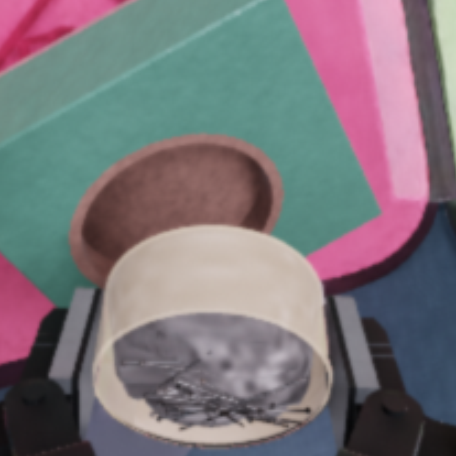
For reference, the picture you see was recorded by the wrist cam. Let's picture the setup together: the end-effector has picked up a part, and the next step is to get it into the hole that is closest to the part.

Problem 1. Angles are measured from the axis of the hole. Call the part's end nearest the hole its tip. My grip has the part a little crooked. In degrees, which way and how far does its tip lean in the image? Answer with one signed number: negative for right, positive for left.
-18°
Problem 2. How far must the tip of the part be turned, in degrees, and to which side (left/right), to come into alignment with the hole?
18 degrees, left
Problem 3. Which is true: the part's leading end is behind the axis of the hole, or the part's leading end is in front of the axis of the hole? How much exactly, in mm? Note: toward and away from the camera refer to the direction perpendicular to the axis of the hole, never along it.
4 mm in front
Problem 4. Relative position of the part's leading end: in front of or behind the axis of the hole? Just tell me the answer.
In front
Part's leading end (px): (214, 299)
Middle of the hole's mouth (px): (180, 221)
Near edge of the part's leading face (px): (188, 225)
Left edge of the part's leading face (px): (110, 314)
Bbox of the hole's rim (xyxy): [81, 143, 272, 290]
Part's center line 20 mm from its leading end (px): (212, 367)
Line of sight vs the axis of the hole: 48 degrees
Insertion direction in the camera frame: [-0.30, -0.53, 0.80]
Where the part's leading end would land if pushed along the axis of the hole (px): (180, 211)
